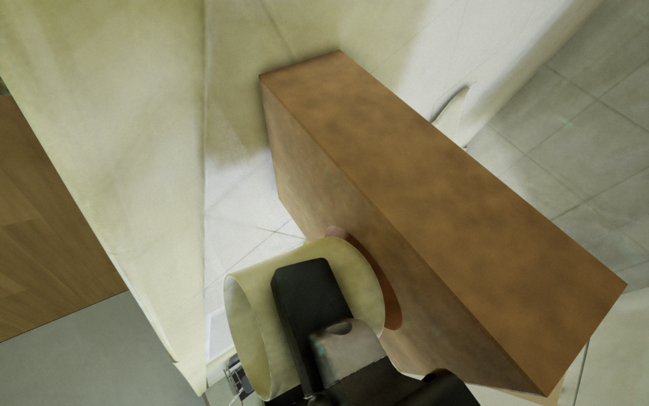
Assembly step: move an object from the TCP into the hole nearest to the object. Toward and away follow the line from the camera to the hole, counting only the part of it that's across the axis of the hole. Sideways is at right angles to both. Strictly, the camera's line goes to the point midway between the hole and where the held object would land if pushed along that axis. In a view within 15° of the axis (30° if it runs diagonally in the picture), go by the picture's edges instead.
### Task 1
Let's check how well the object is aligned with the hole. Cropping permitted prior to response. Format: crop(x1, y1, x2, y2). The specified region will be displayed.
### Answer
crop(180, 106, 480, 406)
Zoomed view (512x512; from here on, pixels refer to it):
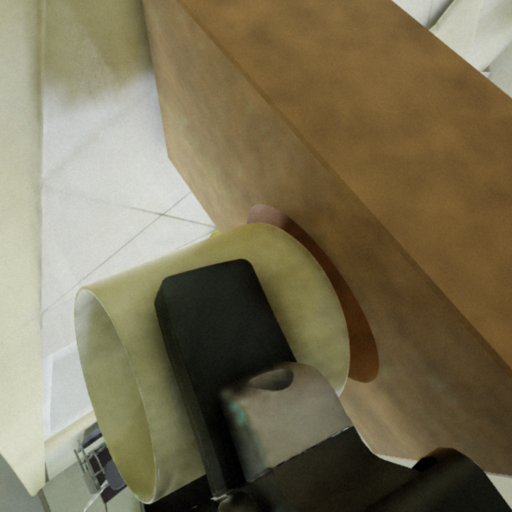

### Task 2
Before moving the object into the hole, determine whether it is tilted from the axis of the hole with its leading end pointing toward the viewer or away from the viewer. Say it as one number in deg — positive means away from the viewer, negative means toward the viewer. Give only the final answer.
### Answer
20

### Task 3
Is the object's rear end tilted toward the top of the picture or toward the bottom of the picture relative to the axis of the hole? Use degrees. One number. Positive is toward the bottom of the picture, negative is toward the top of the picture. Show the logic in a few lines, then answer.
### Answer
Leading end at (276, 313)
50 mm back along its center line: (118, 395)
If it were straight, that would be at (125, 422)
The difference has a component of 25.1 px toward the top of the picture
At about 4.21 px/mm, that's 25.1 / 4.21 = 6.0 mm
Its rear end leans asin(6.0 / 50) = 7° that way, so its leading end points toward the bottom of the picture
Answer: -7

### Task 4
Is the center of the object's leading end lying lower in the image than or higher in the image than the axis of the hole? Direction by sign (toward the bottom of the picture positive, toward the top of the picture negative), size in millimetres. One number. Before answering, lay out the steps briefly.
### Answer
Leading end at (276, 313), hole at (302, 291)
Gap along the axis ≈ 11.0 mm
Pushed straight in, it lands at (304, 292)
Its miss has a component of 1.9 px toward the bottom of the picture
Scale that way ≈ 3.34 px/mm
Offset = 1.9 / 3.34 = 0.6 mm
Answer: 0.6

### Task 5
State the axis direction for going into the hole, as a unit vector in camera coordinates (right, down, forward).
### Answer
[0.82, -0.46, 0.34]

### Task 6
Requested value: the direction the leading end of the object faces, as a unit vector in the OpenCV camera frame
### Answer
[0.79, -0.19, 0.58]

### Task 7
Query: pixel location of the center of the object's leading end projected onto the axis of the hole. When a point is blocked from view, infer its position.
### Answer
(274, 311)
